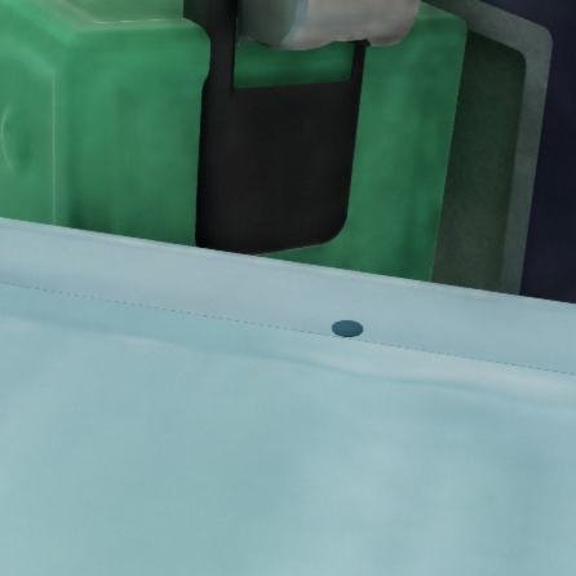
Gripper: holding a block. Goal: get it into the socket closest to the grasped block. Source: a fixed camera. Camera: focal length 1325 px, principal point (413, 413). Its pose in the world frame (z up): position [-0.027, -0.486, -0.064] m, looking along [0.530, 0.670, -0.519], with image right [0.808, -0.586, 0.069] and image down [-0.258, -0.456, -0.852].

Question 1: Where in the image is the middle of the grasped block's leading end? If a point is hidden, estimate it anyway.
(334, 153)

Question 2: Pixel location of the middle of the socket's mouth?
(379, 185)

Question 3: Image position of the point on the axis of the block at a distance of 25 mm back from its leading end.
(186, 171)

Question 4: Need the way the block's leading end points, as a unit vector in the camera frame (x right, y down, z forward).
[0.79, -0.21, 0.57]

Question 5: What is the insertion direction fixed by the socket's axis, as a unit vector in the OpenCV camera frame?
[0.79, -0.27, 0.55]

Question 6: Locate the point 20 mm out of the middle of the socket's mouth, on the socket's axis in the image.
(267, 210)

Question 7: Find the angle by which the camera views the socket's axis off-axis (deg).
55°

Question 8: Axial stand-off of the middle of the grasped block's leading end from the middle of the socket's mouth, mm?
5 mm

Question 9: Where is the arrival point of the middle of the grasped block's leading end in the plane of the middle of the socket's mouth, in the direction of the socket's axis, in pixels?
(359, 148)

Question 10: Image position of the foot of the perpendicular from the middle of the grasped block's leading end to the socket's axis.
(355, 191)

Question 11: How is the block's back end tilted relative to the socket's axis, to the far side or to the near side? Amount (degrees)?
near side, 1°

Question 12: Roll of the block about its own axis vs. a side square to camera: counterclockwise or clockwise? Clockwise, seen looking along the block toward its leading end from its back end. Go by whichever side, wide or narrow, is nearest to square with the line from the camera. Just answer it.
clockwise

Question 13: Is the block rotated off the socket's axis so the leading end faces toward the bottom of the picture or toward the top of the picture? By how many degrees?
down, 4°

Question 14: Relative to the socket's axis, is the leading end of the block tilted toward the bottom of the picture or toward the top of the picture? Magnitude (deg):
down, 4°

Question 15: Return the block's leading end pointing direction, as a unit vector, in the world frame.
[1.00, 0.01, -0.07]

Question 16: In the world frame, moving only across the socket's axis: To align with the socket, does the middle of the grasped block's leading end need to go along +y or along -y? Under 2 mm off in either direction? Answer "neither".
-y

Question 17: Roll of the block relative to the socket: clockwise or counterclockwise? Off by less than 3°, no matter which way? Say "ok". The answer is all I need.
ok

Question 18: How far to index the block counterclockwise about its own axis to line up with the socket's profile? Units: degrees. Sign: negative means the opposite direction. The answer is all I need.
0

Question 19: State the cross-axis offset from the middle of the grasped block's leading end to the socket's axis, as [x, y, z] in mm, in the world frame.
[0.2, -5.6, -3.9]

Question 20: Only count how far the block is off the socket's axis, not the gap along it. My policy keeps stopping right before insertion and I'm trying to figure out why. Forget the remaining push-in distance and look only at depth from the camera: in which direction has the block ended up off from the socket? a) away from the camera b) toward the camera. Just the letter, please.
a

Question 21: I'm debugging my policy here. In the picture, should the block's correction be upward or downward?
Downward

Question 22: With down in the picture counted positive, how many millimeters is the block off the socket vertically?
-6 mm
